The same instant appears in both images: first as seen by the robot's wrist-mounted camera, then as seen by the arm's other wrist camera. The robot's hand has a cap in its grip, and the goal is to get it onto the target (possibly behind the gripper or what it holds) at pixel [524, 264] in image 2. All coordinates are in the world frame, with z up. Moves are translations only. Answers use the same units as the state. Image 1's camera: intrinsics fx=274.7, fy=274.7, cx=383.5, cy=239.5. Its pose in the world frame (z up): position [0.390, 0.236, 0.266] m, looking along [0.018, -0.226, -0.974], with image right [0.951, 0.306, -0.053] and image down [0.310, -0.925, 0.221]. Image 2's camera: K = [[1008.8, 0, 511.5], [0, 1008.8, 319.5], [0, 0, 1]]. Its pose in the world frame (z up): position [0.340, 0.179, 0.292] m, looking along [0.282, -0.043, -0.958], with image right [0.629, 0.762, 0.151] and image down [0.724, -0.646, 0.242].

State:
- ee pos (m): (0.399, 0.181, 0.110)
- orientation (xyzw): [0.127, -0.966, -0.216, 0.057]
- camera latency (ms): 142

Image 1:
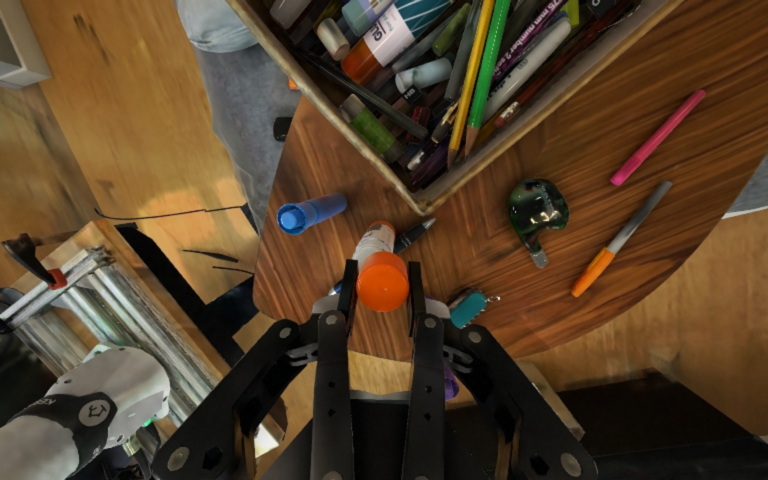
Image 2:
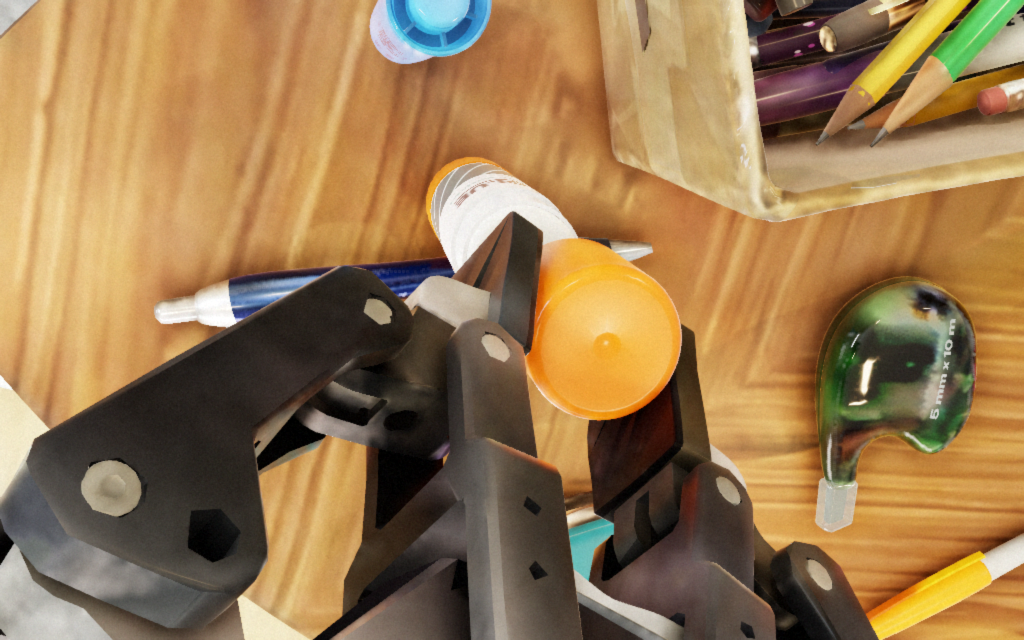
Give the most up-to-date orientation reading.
[0.127, -0.966, -0.216, 0.057]

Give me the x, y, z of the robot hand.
(0.399, 0.181, 0.110)

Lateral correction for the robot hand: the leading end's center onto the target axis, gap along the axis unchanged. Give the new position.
(0.390, 0.180, 0.110)

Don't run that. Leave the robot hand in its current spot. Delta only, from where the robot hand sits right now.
(0.000, 0.000, 0.000)
